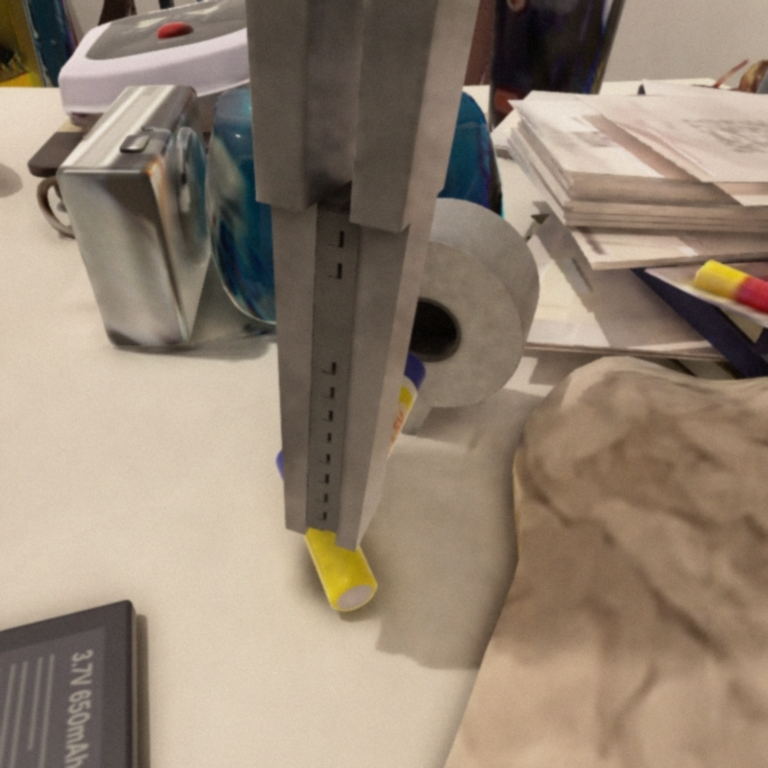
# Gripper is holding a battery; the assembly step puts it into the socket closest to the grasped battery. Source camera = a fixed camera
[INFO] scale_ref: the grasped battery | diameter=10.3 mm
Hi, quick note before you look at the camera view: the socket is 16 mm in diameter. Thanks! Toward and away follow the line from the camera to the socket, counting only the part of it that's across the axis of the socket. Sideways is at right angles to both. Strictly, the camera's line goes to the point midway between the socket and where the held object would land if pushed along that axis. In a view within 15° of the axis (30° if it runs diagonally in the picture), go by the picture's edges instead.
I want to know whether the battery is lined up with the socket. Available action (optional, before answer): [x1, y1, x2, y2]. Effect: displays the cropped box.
[380, 300, 500, 420]
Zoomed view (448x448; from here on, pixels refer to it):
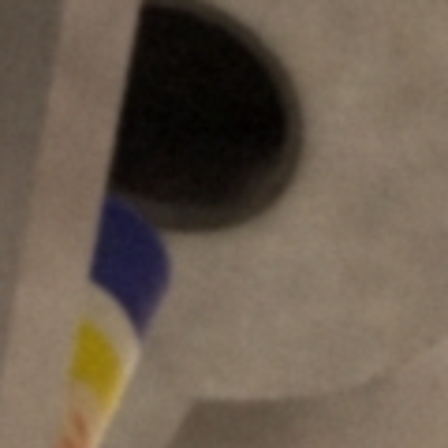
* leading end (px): [102, 232]
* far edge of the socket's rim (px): [117, 201]
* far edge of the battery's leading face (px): [77, 278]
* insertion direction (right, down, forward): [0.34, -0.59, 0.73]
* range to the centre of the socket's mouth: 14.5 cm
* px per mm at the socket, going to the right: 15.6
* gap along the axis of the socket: 10.9 mm
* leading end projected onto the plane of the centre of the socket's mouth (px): [154, 138]

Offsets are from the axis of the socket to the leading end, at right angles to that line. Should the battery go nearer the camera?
Yes

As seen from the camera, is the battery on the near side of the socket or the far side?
far

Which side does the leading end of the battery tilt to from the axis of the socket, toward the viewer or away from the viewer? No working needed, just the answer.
toward

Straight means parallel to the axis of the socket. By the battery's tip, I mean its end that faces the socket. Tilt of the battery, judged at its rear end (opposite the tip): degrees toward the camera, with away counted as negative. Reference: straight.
-6°
